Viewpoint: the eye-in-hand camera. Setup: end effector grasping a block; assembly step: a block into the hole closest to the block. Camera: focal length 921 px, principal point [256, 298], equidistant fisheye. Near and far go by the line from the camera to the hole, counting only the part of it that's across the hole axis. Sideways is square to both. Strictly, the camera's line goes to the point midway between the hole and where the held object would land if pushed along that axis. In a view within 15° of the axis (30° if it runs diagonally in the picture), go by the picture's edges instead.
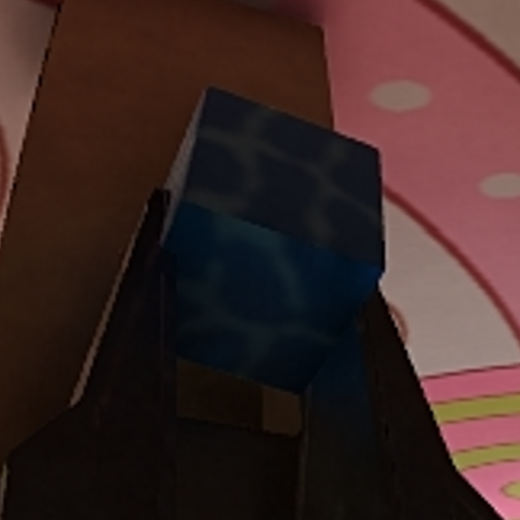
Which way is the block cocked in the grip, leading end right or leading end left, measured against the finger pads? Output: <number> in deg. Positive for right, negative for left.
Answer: 0
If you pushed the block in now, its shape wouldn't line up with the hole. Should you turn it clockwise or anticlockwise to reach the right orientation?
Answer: Turn it anticlockwise.
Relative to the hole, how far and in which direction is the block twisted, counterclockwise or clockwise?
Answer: It's twisted 7° clockwise.
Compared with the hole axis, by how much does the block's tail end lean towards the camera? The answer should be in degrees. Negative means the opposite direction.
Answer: -5
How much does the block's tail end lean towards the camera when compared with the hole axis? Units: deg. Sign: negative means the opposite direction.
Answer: -5
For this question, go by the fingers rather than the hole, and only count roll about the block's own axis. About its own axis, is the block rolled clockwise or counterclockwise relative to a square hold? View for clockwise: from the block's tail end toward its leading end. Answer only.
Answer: Clockwise
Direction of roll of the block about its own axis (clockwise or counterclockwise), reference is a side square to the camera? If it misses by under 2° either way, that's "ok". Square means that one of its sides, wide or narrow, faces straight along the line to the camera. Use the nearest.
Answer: Counterclockwise
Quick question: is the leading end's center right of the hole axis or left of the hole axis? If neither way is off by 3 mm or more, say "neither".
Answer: neither
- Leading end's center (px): [222, 304]
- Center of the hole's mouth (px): [207, 337]
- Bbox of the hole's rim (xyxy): [104, 244, 301, 436]
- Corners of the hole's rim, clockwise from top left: [120, 244], [293, 282], [301, 436], [104, 402]
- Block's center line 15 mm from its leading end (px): [273, 206]
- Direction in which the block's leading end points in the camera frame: [-0.36, 0.65, 0.67]
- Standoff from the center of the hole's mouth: 0.0061 m
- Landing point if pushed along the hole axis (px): [206, 335]
